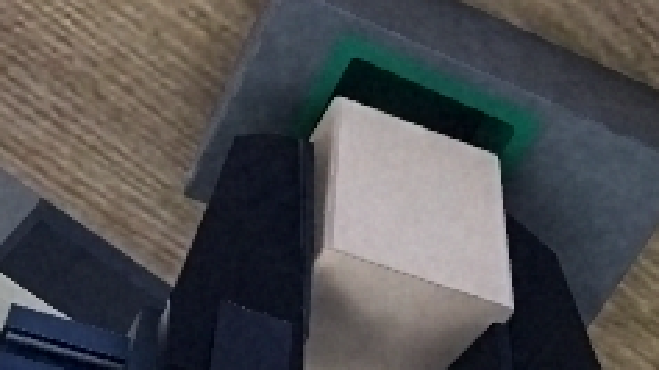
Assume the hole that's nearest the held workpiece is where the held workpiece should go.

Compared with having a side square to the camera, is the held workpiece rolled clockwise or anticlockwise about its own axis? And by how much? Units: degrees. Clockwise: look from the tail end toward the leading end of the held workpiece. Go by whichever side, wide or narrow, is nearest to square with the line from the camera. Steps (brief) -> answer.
Across its leading end, its midline runs from (298, 152) to (458, 209)
Square to the camera, that would run from (291, 179) to (469, 182)
So it's rolled about 26° clockwise
Answer: 26° clockwise

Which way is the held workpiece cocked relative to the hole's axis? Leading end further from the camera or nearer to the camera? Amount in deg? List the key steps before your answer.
If it were straight, the held workpiece would be seen about 34° from end-on
It's seen about 47° from end-on
Its tail end leans 47 - 34 = 13° further from the camera, so its leading end points nearer to the camera
Answer: 13° nearer

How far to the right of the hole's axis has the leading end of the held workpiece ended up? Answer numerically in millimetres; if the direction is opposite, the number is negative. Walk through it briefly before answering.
Leading end at (380, 181), hole at (396, 161)
Gap along the axis ≈ 6.0 mm
Pushed straight in, it lands at (381, 161)
Its miss has a component of 15.4 px to the left
Scale that way ≈ 5.78 px/mm
Offset = 15.4 / 5.78 = 2.7 mm
Answer: -2.7

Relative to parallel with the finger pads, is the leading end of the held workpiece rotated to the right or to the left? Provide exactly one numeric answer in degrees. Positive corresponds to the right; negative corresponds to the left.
0

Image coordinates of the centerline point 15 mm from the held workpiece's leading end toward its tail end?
(379, 253)

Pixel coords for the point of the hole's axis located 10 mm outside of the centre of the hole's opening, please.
(396, 195)

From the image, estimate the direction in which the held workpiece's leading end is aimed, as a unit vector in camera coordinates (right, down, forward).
[0.01, -0.55, 0.83]

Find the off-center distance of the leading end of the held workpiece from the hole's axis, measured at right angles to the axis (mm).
2.7
